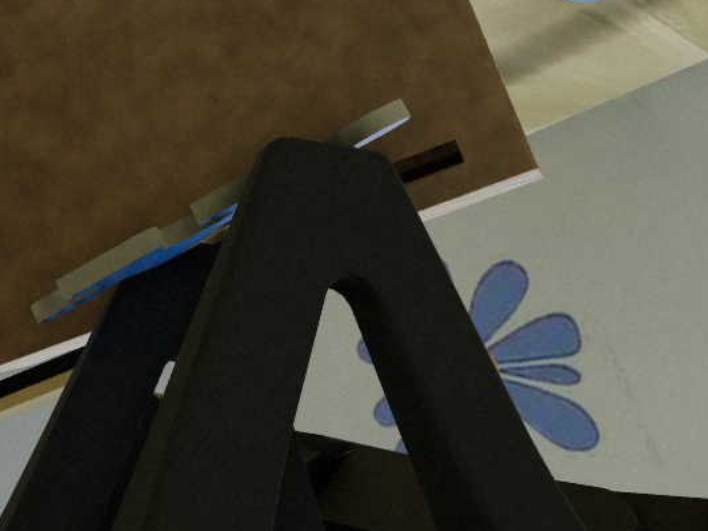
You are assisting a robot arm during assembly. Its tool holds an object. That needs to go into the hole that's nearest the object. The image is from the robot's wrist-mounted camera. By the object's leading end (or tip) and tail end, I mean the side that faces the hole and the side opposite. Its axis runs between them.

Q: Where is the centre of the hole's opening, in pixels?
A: (301,209)
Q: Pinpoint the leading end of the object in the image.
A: (252,203)
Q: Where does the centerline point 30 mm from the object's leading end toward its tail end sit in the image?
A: (172,227)
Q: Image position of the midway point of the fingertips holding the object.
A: (248,201)
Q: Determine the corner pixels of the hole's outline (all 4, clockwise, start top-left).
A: (147,255), (455,139), (464,161), (153,277)
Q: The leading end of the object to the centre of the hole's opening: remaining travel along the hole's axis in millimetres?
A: Unclear when looking along the axis: roughly 22 to 40 mm. A look from the side would settle it.
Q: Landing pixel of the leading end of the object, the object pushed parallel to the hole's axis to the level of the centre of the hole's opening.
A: (304,209)
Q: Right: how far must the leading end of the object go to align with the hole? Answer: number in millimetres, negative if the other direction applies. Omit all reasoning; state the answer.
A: -0.6
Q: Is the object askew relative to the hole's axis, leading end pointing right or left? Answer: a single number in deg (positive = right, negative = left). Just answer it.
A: 0.5
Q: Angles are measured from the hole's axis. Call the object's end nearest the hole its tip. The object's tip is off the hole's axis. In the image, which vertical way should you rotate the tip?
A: Down
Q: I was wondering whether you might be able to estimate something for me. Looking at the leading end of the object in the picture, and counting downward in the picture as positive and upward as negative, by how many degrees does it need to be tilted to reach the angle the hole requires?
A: +6.4°
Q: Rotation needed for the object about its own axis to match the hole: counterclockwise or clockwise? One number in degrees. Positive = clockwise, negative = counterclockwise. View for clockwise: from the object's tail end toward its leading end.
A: 7.9
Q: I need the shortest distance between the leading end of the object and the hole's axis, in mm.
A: 0.6 mm
